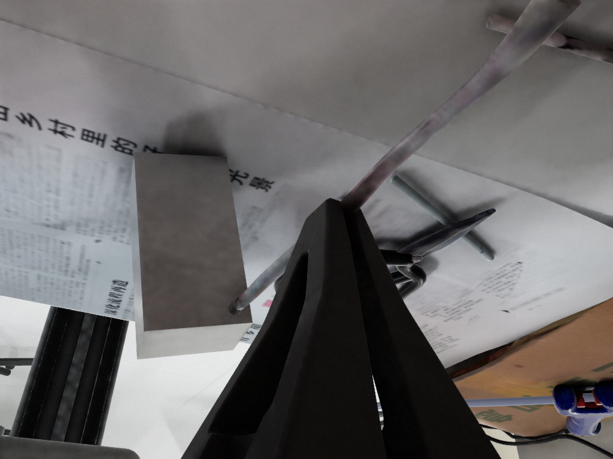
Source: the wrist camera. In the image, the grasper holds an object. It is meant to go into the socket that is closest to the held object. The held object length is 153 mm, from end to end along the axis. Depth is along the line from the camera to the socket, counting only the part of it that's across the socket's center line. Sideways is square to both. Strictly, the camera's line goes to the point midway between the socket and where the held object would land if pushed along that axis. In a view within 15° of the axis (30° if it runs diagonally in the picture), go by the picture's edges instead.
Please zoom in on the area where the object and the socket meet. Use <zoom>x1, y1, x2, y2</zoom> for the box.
<zoom>180, 250, 280, 350</zoom>
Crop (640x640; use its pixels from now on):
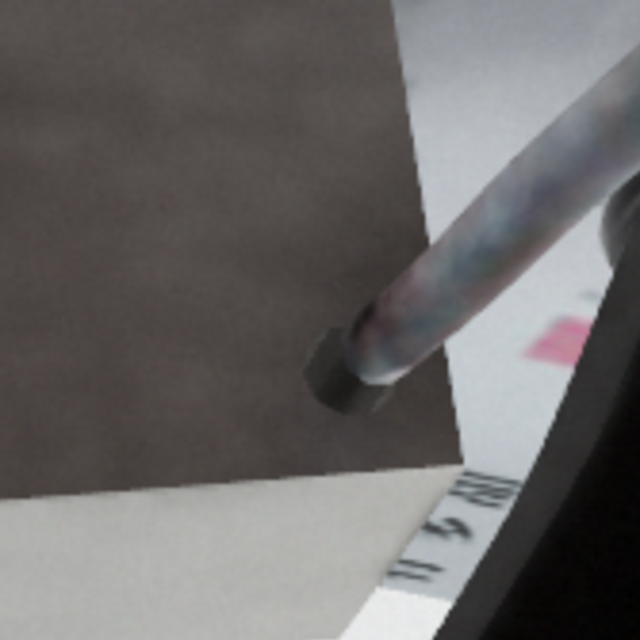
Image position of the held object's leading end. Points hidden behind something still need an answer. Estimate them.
[375, 348]
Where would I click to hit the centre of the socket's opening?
[351, 370]
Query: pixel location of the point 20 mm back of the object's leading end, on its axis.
[496, 234]
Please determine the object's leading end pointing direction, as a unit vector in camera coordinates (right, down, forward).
[-0.44, 0.43, 0.79]
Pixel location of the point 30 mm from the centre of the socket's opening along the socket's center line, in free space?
[474, 169]
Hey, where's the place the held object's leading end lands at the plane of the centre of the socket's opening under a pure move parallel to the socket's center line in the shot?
[353, 384]
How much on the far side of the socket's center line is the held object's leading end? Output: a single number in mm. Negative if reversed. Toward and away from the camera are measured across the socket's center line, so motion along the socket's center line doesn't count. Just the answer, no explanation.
-0.8
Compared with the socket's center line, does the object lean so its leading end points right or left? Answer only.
Left
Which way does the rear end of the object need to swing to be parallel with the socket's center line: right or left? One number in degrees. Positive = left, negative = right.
7
